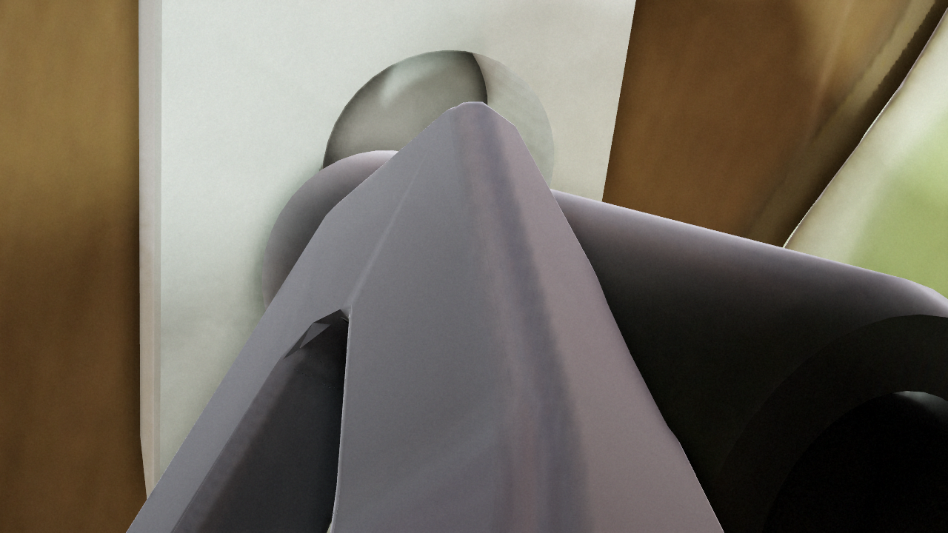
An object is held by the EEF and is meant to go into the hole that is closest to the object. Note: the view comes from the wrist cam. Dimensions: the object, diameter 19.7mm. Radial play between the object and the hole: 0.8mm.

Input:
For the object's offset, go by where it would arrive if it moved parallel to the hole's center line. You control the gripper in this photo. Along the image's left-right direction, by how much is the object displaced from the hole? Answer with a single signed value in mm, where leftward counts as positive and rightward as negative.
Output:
+8.1 mm
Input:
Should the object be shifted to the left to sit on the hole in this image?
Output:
No
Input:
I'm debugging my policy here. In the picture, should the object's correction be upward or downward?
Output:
Upward
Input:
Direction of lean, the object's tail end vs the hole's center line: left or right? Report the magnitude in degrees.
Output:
7.1° right
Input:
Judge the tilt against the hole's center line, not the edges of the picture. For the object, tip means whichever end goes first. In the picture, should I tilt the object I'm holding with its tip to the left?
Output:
No
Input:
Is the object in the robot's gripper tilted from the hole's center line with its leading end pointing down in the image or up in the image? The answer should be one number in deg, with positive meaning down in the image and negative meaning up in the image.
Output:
10.9
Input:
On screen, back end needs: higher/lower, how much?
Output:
Lower, 10.9°
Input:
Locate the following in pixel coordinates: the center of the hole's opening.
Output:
[442, 171]
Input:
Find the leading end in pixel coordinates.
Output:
[372, 267]
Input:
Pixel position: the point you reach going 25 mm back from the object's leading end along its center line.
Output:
[514, 345]
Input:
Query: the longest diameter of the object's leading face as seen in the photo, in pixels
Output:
233
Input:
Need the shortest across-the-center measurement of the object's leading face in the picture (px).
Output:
214
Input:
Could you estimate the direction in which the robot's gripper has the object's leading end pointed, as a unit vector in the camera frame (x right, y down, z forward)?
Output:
[-0.43, -0.19, 0.88]
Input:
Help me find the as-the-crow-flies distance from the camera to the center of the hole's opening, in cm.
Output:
9.4 cm
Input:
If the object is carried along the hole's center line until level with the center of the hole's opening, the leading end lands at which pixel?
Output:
[354, 238]
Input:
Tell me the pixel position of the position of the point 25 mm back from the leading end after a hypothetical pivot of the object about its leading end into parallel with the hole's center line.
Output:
[471, 424]
